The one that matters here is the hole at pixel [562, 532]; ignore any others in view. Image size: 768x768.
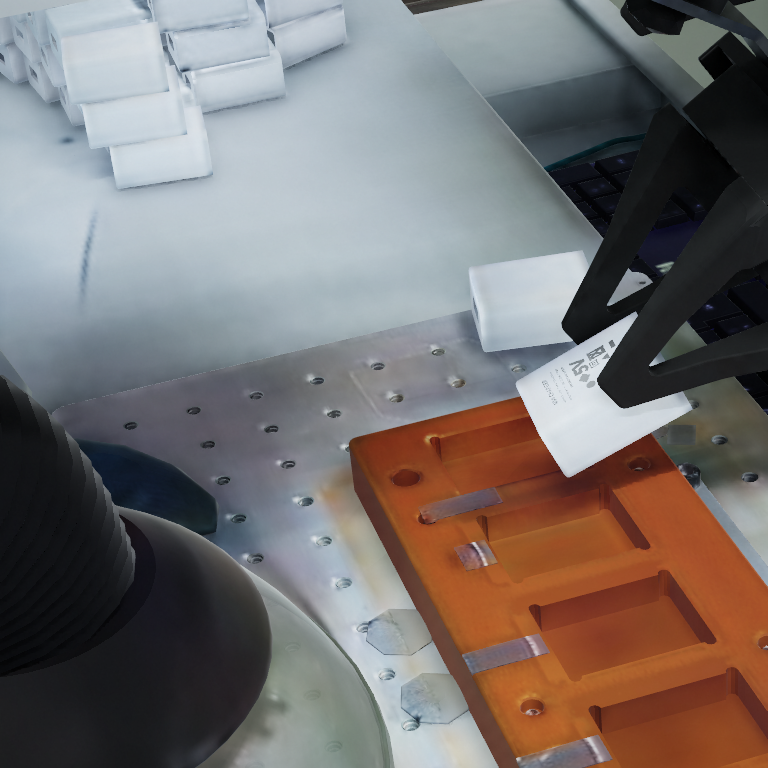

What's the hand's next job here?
Tilt the grasped object's tail end 22° right and 8° to the far side, pivoting on its bottom. Twist it 5° counterclockwise, as seen from its tail end. Shift the grasped object 19 mm left and 24 mm to the near side. Then push it straight in.
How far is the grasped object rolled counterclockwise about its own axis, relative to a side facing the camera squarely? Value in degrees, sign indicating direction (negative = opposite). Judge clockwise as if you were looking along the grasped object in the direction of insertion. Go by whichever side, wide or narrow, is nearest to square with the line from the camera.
-1
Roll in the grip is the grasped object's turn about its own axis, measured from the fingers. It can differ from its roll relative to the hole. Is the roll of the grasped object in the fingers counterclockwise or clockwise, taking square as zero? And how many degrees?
Clockwise, 2°
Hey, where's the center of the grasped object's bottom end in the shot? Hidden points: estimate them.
[616, 418]
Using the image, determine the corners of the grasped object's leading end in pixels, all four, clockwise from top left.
[541, 425], [661, 357], [694, 411], [568, 481]
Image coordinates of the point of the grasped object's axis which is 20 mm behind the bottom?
[591, 376]
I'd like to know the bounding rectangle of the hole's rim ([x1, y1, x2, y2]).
[473, 483, 653, 584]
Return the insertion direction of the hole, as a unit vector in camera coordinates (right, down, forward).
[0.09, 0.84, 0.54]
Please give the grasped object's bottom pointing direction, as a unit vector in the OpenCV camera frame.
[0.46, 0.68, 0.57]
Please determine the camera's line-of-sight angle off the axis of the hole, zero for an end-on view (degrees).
53°
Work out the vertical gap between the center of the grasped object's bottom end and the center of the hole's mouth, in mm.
27 mm
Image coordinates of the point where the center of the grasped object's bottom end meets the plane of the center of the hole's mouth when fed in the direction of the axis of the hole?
[618, 486]
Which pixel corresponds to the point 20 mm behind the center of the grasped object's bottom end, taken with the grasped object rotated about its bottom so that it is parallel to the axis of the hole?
[614, 367]
